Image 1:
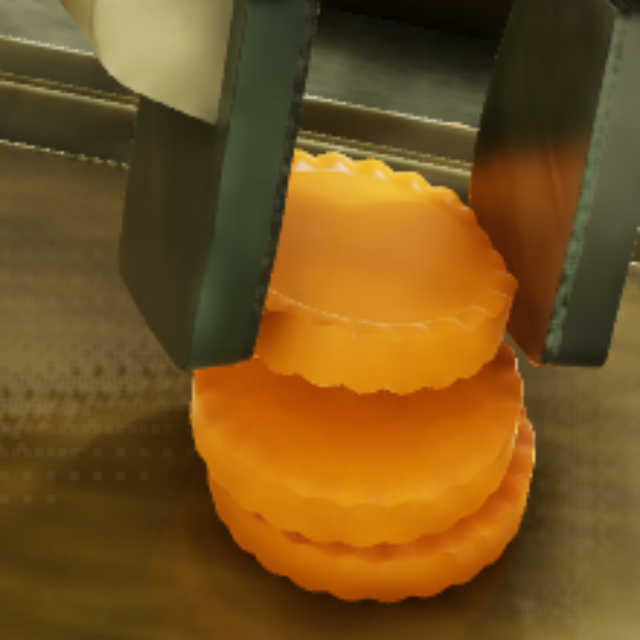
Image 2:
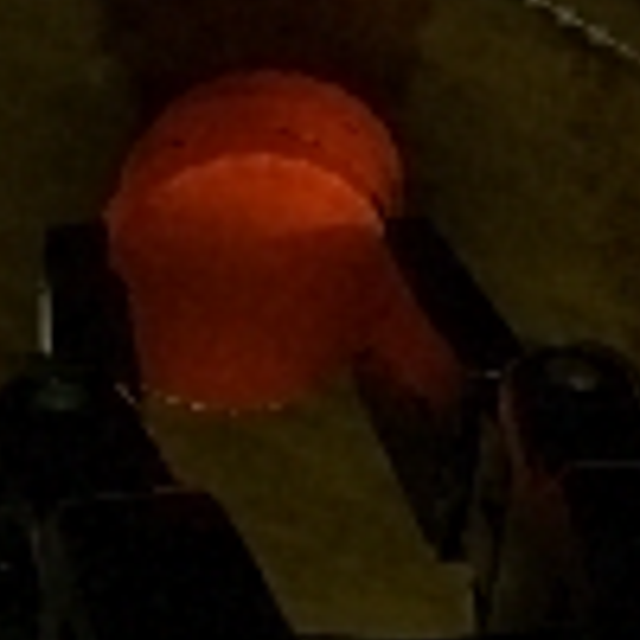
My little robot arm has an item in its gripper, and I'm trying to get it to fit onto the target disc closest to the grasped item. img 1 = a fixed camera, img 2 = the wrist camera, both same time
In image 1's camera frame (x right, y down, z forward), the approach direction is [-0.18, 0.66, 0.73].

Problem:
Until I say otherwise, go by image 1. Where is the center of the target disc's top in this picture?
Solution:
[360, 376]
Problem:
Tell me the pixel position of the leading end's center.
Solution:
[340, 299]
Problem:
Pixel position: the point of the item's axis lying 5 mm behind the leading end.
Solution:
[351, 256]
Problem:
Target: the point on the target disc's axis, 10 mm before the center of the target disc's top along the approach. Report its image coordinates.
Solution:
[370, 307]
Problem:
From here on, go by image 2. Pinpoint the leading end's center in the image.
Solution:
[236, 258]
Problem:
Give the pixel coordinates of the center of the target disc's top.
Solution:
[251, 241]
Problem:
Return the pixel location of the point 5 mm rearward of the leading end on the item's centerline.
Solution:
[243, 281]
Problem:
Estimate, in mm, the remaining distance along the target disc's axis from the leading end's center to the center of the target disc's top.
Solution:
7.4 mm
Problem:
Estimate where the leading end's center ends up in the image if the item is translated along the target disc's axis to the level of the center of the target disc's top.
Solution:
[240, 214]
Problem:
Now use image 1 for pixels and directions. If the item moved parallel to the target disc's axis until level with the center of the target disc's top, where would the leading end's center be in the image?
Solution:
[333, 350]
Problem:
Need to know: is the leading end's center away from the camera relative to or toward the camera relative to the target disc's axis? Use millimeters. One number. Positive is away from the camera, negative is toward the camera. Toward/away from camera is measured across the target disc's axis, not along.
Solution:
2.9
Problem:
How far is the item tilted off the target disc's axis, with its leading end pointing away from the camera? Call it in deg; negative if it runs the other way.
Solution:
-15
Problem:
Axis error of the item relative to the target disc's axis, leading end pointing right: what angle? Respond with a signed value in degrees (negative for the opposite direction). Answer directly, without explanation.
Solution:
-5
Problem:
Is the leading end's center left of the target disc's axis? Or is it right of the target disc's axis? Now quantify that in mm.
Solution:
Left, 2.9 mm
